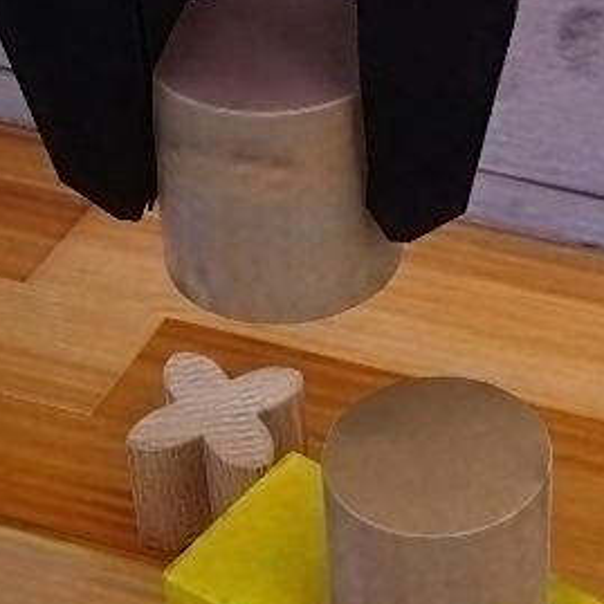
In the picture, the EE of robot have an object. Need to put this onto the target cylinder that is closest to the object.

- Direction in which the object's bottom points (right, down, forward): [-0.06, 0.82, 0.56]
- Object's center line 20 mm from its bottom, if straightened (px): [276, 119]
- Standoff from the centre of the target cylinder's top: 19.8 mm
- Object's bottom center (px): [285, 252]

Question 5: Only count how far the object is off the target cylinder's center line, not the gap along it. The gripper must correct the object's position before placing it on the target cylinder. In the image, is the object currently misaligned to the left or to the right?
To the left

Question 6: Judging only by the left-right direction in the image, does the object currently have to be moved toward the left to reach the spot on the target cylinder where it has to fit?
No
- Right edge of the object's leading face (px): [404, 246]
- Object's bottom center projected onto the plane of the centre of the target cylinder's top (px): [294, 371]
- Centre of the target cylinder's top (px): [437, 451]

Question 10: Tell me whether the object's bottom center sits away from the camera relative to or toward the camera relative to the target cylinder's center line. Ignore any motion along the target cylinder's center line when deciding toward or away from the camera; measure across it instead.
Away

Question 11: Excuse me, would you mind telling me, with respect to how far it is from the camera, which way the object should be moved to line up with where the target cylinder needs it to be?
Nearer the camera
